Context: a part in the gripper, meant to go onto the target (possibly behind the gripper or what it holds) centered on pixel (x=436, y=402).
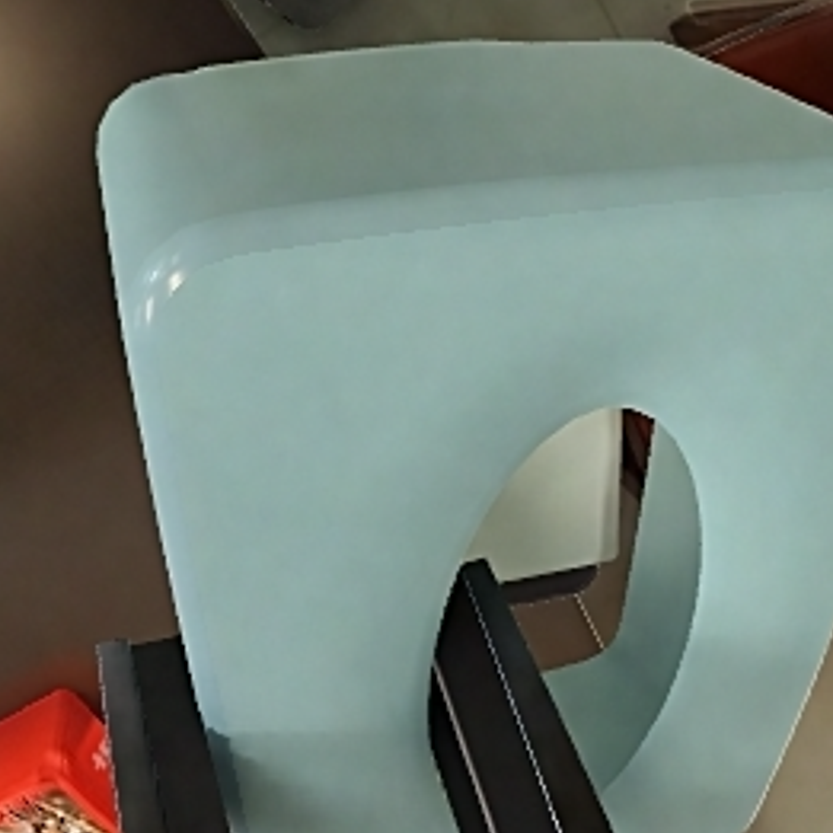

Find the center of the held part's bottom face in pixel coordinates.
(430, 448)
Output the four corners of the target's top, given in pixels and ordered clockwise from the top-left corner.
(197, 202), (619, 156), (620, 562), (262, 625)
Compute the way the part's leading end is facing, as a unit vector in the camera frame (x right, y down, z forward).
[-0.22, -0.47, 0.85]
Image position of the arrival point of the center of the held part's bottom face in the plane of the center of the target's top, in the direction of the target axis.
(410, 415)
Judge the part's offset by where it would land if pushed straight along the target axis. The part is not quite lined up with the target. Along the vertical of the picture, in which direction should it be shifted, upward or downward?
Upward
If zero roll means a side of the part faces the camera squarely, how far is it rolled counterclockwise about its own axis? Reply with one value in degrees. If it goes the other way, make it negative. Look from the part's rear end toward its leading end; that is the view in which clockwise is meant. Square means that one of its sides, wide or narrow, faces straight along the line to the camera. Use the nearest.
-26
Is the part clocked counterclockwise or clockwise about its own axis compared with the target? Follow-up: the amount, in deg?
1° clockwise
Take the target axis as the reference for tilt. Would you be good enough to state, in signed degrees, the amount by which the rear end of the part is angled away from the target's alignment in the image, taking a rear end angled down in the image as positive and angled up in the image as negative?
+10°
